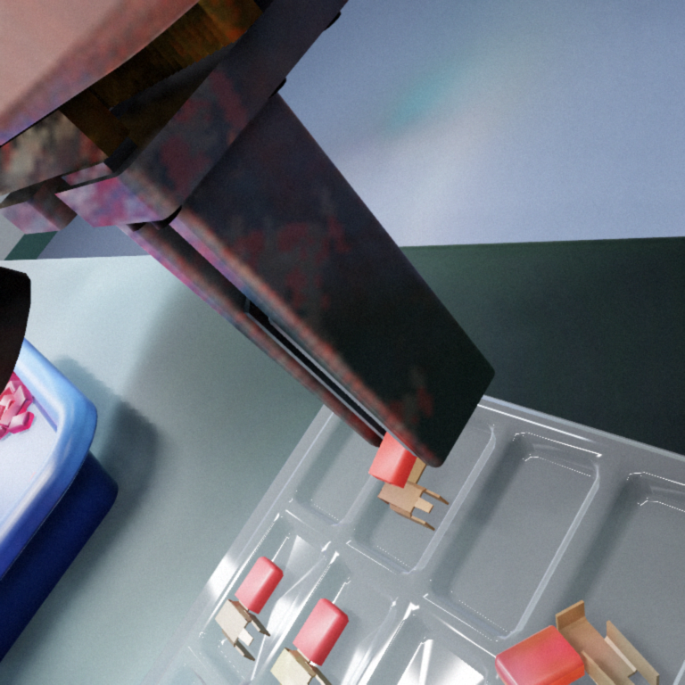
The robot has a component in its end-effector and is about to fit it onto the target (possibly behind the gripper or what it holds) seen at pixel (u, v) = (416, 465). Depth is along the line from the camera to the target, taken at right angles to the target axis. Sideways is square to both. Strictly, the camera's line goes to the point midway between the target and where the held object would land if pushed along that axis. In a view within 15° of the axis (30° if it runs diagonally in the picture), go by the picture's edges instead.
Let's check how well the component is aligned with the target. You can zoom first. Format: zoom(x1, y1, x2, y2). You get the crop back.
zoom(340, 400, 540, 600)
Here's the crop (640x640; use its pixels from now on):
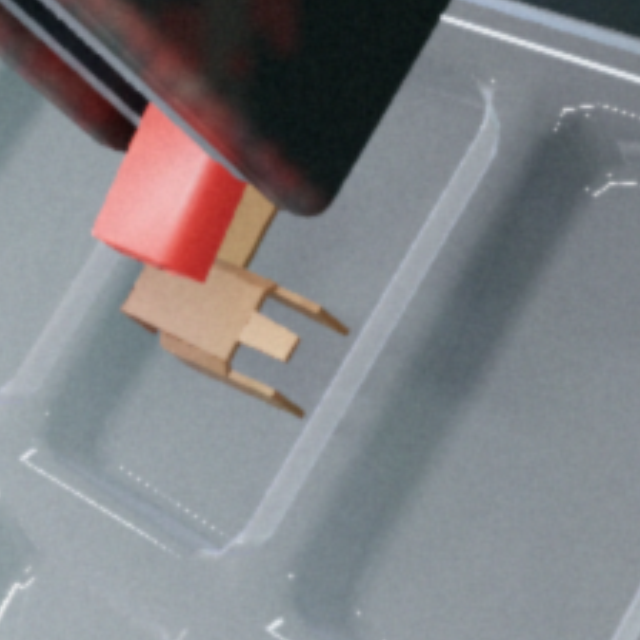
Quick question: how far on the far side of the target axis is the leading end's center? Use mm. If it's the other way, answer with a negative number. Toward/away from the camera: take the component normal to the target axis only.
-10
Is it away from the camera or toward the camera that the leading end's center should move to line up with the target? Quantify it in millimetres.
Away, 10 mm
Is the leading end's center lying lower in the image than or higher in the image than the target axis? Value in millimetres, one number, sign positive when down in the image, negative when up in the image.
1
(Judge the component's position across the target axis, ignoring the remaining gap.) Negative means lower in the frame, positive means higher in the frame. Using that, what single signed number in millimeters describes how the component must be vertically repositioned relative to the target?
+1 mm
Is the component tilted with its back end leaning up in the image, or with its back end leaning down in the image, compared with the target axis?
Down
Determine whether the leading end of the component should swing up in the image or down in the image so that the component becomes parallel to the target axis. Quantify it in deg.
Down, 7°
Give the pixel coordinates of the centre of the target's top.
(246, 209)
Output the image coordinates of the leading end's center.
(206, 190)
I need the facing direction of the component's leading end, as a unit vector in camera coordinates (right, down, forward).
[0.69, 0.45, 0.56]
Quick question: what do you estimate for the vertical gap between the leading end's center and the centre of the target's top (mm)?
14 mm
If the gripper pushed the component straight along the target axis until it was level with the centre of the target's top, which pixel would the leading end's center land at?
(329, 289)
